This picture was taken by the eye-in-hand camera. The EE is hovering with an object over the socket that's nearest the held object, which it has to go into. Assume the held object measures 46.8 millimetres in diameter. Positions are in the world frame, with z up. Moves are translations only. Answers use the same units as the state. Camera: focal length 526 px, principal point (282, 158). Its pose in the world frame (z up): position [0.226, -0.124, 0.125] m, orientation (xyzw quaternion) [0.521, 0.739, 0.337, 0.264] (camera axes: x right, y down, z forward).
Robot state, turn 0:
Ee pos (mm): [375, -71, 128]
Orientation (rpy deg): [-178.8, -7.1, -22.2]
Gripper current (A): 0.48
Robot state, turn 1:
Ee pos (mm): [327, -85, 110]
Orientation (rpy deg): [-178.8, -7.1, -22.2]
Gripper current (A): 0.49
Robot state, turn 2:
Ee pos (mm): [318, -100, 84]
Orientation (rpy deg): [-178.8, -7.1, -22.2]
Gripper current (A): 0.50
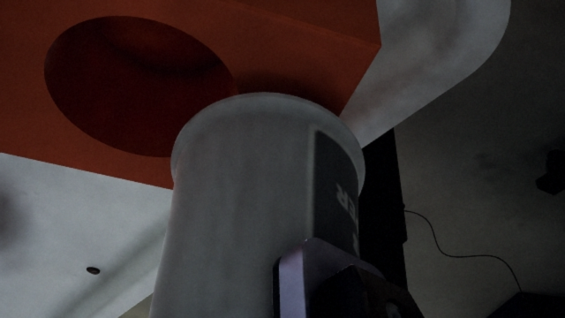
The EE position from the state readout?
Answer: [318, -100, 84]
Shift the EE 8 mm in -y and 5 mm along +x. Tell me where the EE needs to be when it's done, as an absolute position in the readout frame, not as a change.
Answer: [323, -108, 84]
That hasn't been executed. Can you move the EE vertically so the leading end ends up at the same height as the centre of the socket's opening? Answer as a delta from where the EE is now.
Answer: [0, 0, -15]
